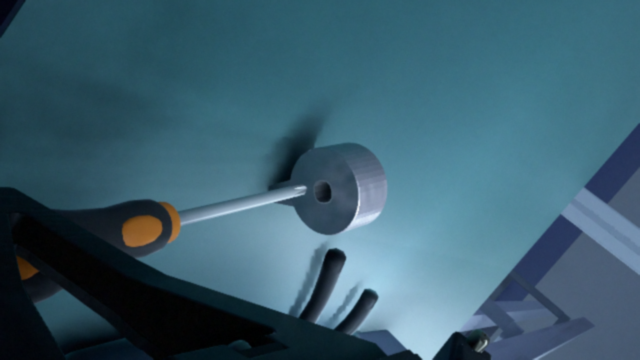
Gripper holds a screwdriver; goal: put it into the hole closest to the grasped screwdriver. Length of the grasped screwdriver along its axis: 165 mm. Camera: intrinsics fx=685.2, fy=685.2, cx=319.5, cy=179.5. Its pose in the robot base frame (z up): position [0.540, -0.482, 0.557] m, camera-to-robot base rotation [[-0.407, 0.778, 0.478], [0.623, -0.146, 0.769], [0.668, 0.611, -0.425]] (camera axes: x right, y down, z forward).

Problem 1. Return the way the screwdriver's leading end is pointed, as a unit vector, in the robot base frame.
[0.15, 0.98, -0.13]
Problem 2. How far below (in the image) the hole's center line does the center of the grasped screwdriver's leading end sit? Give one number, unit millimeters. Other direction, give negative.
-2.8
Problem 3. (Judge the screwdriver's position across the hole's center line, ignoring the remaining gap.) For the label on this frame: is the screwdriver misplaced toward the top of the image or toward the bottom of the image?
Top
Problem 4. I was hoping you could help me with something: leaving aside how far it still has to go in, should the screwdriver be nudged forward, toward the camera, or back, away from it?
forward
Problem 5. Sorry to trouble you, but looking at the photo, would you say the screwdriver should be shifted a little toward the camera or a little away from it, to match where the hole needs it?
toward
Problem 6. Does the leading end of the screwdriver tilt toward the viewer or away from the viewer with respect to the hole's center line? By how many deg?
Away, 11.3°
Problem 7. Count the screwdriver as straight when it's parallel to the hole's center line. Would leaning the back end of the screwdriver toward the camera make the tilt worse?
Yes
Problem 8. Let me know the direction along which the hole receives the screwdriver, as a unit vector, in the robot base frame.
[0.00, 1.00, 0.00]
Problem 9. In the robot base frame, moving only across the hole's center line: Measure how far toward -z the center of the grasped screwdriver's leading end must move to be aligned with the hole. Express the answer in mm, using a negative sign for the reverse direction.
-6.3
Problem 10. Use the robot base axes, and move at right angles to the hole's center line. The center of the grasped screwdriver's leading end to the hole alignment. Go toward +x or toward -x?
-x
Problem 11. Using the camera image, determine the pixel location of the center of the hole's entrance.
(322, 191)
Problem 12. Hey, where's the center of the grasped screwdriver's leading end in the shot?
(305, 188)
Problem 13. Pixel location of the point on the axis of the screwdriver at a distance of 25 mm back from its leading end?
(270, 196)
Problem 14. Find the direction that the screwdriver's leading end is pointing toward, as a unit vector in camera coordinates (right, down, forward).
[0.47, -0.10, 0.88]
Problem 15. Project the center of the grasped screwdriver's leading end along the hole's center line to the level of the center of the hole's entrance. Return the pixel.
(308, 187)
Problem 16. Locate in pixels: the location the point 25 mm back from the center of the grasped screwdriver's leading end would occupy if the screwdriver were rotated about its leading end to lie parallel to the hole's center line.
(259, 199)
